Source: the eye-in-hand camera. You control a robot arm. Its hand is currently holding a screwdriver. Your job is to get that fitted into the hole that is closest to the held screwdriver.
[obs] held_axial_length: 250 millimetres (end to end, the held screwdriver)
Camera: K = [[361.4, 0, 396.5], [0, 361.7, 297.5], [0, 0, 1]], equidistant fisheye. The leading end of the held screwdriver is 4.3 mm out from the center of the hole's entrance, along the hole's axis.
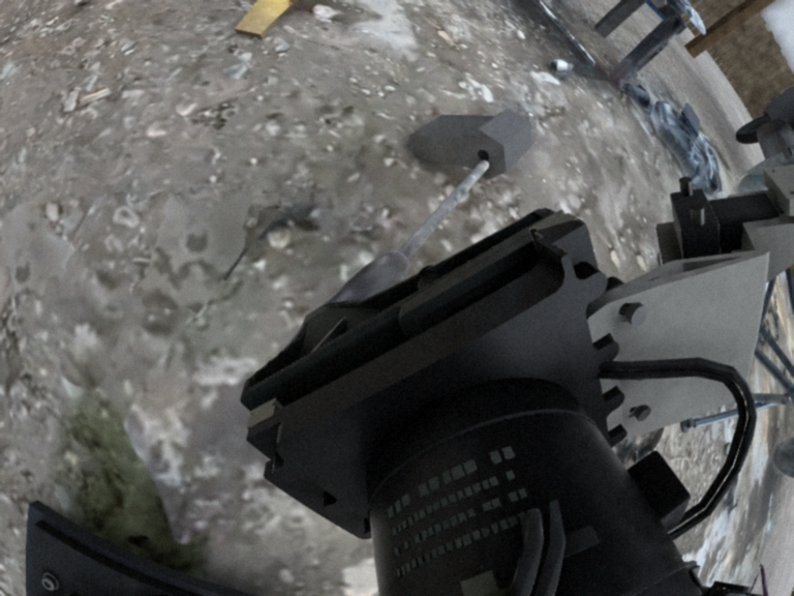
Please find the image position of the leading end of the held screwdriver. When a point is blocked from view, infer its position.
(484, 164)

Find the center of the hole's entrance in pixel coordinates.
(483, 155)

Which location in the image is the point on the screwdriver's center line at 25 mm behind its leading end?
(473, 176)

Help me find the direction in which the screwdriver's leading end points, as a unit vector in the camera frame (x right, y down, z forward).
[0.54, -0.66, 0.53]

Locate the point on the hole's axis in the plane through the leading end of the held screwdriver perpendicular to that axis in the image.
(480, 157)

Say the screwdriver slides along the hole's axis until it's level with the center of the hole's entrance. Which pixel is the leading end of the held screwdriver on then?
(486, 162)

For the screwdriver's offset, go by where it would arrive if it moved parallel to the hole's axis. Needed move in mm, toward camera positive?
2.1 mm

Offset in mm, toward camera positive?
-2.1 mm

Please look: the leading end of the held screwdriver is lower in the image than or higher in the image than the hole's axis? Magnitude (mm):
6.5 mm lower

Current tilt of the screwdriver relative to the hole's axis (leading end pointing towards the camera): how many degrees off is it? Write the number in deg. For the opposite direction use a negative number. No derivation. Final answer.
-7.7

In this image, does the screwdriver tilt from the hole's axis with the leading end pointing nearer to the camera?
no
